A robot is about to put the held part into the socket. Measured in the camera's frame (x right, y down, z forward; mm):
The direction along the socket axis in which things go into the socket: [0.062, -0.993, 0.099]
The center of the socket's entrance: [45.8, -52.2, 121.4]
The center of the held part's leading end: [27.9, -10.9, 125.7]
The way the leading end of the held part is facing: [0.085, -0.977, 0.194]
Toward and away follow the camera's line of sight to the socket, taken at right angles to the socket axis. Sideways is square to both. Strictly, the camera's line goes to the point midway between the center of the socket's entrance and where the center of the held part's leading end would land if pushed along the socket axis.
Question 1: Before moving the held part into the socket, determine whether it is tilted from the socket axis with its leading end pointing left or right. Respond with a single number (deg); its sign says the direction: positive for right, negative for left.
0
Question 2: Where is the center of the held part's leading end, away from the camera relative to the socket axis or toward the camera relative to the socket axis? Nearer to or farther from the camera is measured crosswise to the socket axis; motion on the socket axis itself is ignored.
Away
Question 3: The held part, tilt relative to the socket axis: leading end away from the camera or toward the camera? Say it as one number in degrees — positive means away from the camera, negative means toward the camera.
+6
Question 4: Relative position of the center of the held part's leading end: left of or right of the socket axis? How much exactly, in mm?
Left, 17 mm
